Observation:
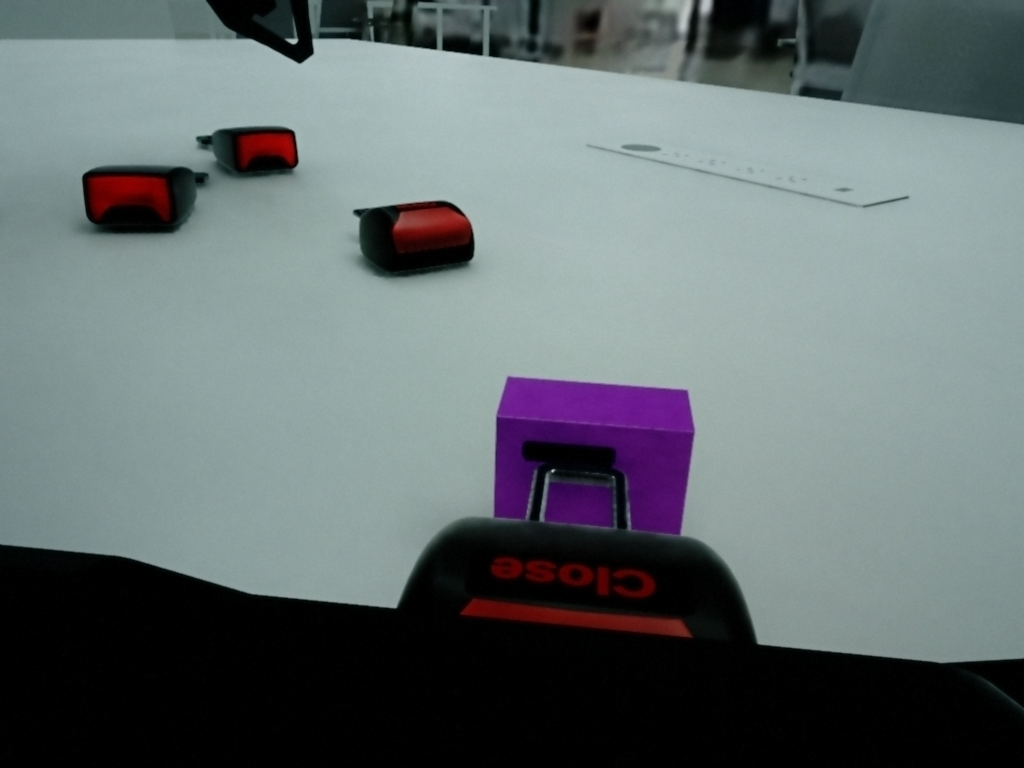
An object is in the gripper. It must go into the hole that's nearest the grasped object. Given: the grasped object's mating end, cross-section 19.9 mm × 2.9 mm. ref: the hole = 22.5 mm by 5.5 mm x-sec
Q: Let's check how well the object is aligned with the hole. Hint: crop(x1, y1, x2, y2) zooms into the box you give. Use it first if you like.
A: crop(300, 280, 780, 760)
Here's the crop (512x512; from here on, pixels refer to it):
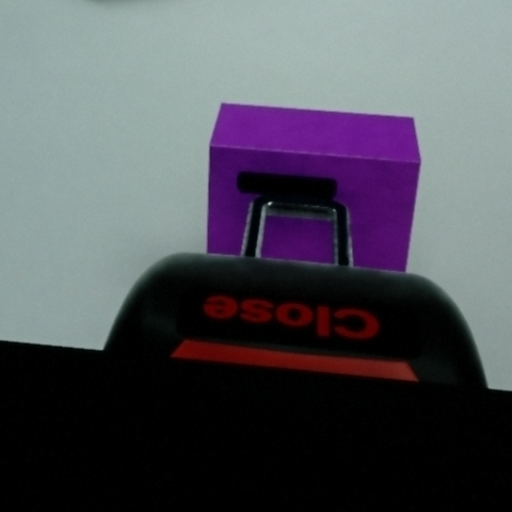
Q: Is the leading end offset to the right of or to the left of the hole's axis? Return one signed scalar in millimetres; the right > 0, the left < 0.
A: 3.1
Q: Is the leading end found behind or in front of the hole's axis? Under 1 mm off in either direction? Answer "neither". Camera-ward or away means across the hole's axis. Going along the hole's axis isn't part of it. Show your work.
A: Leading end at (299, 202), hole at (286, 185)
Gap along the axis ≈ 18.2 mm
Pushed straight in, it lands at (303, 160)
Its miss has a component of 26.9 px toward the viewer
Scale that way ≈ 3.93 px/mm
Offset = 26.9 / 3.93 = 6.8 mm
Answer: In front
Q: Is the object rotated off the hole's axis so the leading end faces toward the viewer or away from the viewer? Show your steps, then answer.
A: If it were straight, the object would be seen about 30° from end-on
It's seen about 26° from end-on
Its tail end leans 30 - 26 = 4° toward the viewer, so its leading end points away from the viewer
Answer: Away
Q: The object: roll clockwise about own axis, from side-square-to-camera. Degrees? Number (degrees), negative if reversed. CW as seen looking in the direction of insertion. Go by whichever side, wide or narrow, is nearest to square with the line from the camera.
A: 1
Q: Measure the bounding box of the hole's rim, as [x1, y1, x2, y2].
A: [236, 171, 337, 200]
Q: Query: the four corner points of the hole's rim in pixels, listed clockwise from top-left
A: (237, 171), (337, 179), (335, 200), (236, 192)
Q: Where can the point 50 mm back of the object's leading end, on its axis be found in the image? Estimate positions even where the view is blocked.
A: (291, 347)
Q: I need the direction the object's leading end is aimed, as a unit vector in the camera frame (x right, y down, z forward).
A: [0.10, -0.35, 0.93]
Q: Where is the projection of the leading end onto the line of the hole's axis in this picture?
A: (281, 229)
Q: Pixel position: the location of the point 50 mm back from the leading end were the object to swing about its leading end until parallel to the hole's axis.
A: (286, 367)
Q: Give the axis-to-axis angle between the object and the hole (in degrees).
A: 4 degrees
